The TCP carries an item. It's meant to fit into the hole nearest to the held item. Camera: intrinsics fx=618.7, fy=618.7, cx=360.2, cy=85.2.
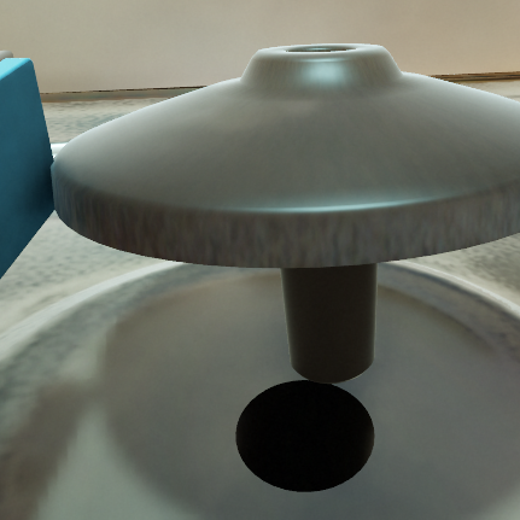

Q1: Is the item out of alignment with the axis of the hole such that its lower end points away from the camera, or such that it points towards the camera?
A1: Towards
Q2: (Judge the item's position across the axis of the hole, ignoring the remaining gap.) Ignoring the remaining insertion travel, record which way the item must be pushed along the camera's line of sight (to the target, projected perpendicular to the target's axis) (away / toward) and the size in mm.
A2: Toward, 12 mm
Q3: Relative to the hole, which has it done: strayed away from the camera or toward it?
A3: away
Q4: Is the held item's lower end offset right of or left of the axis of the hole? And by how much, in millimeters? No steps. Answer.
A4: Right, 3 mm
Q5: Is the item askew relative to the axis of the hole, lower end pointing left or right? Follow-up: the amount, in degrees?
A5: Right, 6.6°
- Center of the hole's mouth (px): (306, 430)
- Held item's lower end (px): (332, 360)
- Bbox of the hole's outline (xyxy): [235, 380, 374, 492]
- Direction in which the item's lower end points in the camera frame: [0.03, 0.99, 0.15]
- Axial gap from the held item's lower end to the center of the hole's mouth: 3 mm
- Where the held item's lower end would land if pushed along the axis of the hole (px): (331, 375)
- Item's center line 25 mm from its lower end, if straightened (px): (344, 229)
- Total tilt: 9.6°
